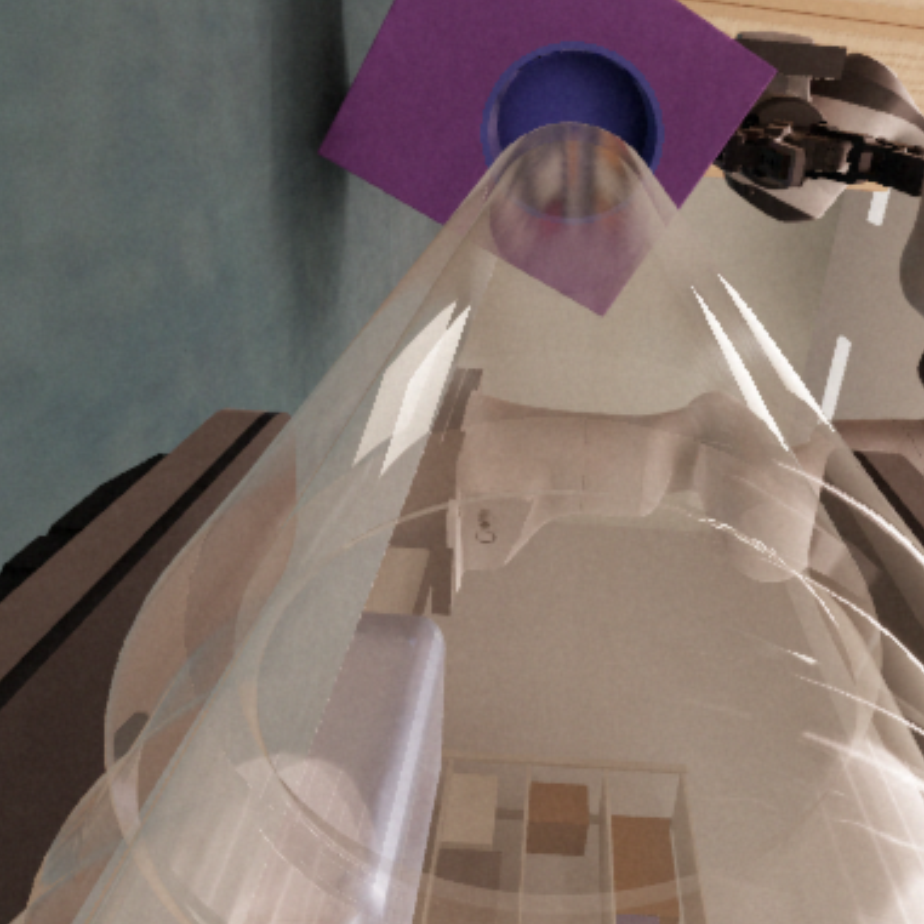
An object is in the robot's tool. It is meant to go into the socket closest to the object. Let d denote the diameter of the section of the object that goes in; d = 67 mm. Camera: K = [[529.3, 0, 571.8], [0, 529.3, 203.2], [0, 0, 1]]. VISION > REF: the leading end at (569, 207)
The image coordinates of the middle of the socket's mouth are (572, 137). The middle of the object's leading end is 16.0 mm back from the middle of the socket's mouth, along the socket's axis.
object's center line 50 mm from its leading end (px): (568, 251)
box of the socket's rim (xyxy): [488, 49, 656, 217]
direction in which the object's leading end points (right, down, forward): [0.00, -0.26, 0.97]
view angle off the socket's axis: 8°
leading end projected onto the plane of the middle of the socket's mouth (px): (569, 197)
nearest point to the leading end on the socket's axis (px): (572, 143)
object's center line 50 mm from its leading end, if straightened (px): (569, 253)

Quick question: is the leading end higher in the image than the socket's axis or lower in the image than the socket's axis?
lower

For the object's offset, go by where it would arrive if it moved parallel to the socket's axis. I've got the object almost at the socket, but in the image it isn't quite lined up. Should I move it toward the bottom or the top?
top

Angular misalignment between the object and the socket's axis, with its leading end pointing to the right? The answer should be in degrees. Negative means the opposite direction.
0

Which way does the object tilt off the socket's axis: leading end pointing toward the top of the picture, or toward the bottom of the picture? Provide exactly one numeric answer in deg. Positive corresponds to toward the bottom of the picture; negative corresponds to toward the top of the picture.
0
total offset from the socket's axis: 25.1 mm
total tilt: 1°
